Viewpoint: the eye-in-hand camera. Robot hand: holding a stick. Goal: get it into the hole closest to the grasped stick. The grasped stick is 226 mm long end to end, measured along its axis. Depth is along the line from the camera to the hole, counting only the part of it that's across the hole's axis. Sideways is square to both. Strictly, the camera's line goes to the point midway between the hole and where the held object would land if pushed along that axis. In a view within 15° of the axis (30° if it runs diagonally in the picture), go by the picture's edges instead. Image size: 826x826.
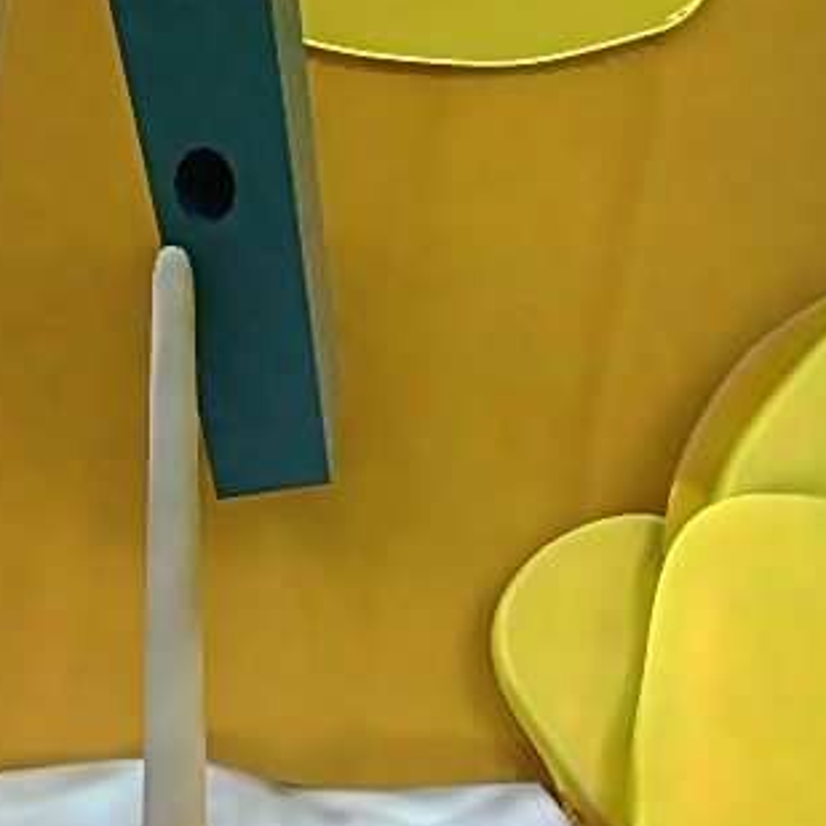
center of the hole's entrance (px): (204, 187)
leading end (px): (173, 257)
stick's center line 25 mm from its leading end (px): (173, 415)
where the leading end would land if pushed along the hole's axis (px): (179, 234)
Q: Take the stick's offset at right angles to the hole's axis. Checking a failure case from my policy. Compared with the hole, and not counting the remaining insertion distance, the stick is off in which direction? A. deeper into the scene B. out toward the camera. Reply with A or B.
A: A
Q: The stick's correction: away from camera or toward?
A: Toward the camera.
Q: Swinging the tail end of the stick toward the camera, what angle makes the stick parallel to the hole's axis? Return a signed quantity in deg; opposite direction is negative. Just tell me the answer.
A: 10.8
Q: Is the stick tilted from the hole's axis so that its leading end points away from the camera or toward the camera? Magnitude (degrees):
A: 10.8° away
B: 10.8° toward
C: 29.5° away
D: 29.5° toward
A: B
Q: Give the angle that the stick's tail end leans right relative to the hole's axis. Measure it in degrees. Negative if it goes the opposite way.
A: 11.5
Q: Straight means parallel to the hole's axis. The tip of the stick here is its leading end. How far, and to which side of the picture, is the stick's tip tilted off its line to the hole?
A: 11.5° to the left
